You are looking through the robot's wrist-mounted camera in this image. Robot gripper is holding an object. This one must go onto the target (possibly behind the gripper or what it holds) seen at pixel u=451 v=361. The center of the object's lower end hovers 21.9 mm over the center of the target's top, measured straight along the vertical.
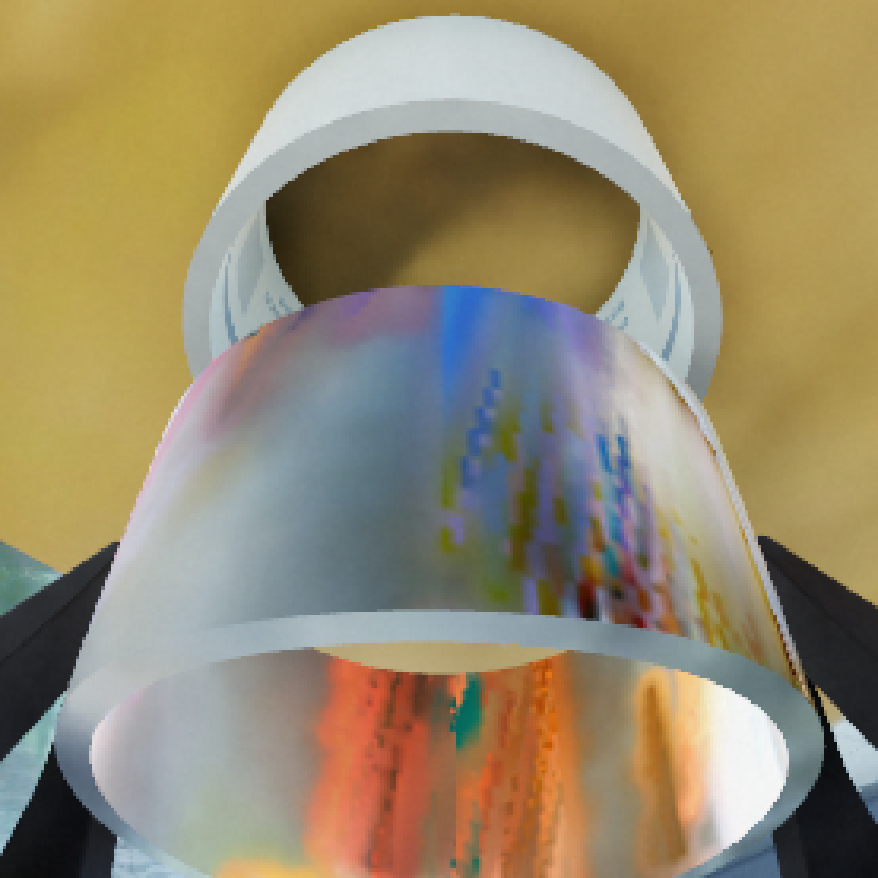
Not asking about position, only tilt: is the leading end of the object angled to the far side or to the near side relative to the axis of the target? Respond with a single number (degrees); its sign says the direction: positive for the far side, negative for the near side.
2
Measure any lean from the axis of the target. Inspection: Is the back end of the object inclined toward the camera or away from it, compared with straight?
The back end is inclined 2° toward the camera.
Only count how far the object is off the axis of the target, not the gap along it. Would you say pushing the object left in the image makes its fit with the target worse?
Yes
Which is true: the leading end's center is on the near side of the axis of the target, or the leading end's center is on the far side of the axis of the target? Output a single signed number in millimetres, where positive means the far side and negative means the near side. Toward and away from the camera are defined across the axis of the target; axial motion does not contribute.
15.1
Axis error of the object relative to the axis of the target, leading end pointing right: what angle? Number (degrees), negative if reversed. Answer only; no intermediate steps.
0
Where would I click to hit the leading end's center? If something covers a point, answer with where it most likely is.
(440,532)
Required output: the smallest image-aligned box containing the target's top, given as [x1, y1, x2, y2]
[183, 103, 722, 539]
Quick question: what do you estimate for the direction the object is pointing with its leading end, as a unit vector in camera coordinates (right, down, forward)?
[-0.02, -0.46, 0.89]
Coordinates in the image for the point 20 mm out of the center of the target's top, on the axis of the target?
(450,450)
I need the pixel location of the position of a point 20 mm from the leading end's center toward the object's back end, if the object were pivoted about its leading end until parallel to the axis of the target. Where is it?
(438,645)
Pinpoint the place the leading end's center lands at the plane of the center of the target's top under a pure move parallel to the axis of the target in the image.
(442,432)
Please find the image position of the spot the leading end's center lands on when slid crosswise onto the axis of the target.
(450,460)
